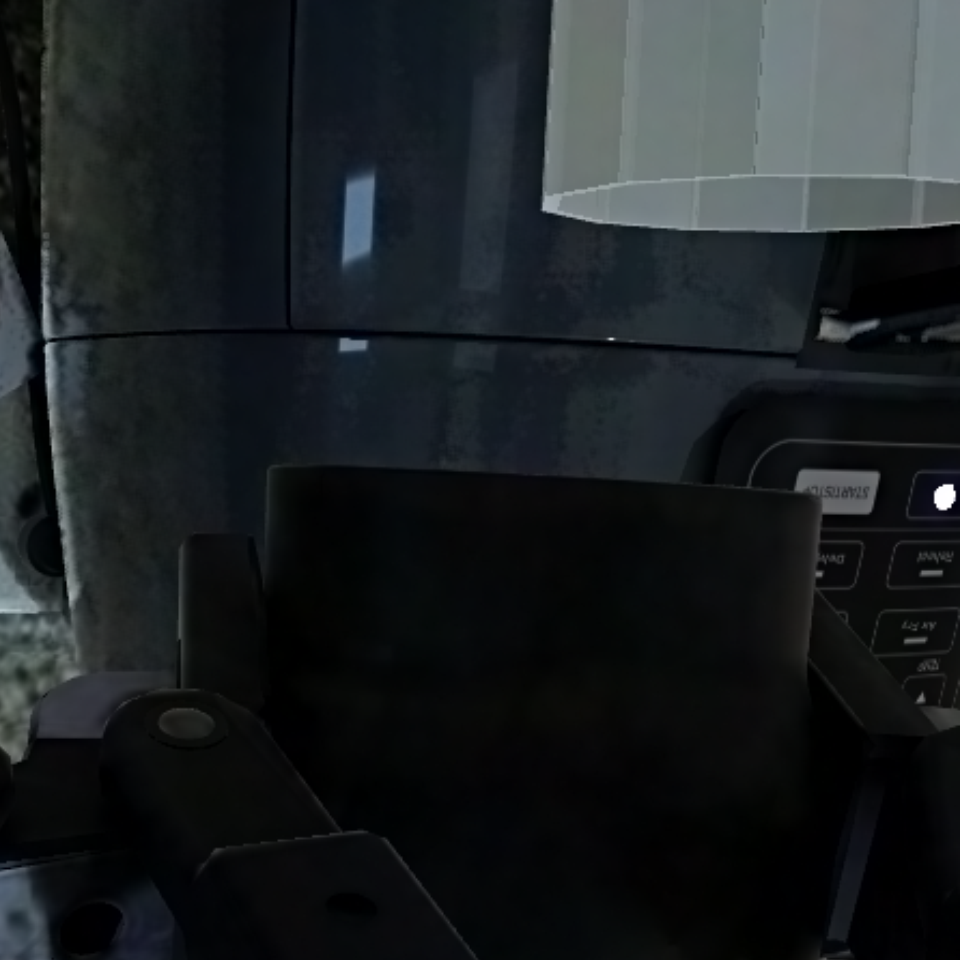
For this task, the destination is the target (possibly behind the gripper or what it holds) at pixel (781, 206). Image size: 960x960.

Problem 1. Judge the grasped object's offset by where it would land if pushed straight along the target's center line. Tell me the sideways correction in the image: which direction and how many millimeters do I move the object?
Right, 19.1 mm
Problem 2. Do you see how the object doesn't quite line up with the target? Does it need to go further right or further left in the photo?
It needs to go further right.
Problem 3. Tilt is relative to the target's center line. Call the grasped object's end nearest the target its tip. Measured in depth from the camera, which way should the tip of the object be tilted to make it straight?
Toward the camera
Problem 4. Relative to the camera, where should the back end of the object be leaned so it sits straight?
Away from the camera
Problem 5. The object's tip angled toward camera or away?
away
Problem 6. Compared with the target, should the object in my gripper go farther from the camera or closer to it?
It should go farther from the camera.
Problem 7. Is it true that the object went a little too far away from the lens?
No
